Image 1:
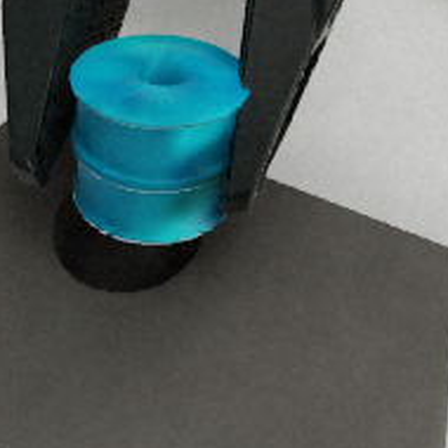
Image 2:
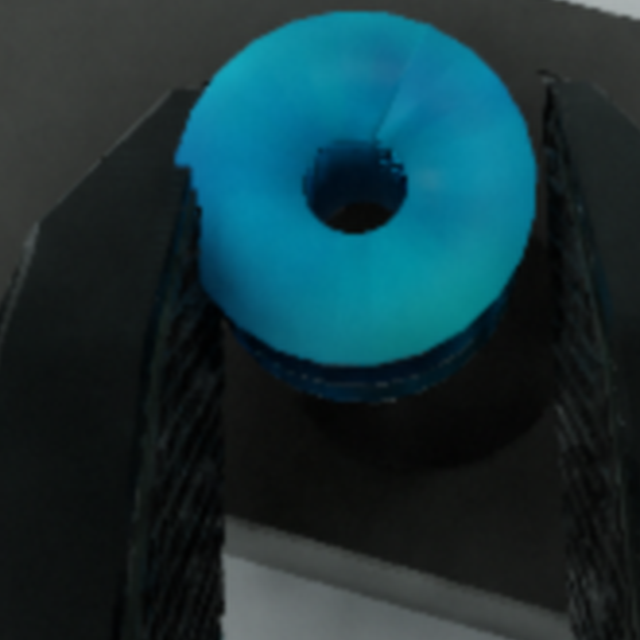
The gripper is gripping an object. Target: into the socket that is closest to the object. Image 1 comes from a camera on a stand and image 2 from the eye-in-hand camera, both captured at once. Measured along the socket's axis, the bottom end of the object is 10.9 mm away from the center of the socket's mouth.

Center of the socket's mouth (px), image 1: (130, 222)
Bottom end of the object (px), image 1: (156, 183)
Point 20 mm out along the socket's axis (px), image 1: (127, 119)
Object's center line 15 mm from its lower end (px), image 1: (162, 82)
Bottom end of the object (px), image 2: (364, 245)
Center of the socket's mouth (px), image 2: (424, 323)
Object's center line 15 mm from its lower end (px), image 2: (356, 188)
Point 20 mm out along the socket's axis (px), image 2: (425, 211)
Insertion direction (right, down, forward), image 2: [-0.01, 0.44, 0.90]
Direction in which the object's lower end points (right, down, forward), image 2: [-0.01, 0.28, 0.96]
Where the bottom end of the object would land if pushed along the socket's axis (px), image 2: (368, 303)
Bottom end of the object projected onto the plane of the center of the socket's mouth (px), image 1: (155, 234)
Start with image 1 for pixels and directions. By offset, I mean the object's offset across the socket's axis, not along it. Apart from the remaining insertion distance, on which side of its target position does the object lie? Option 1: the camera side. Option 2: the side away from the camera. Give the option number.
1
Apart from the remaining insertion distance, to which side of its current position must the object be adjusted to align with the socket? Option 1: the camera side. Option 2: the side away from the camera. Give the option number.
2
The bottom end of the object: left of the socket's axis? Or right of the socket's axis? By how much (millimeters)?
Right, 3.5 mm
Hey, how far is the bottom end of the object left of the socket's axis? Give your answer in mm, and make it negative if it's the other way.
-3.5
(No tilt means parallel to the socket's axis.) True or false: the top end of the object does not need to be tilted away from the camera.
True
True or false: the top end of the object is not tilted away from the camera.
False
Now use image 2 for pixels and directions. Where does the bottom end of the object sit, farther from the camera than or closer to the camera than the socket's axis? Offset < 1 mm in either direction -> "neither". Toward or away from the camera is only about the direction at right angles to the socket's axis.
Farther
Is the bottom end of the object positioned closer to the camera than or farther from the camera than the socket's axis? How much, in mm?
Farther, 1.6 mm
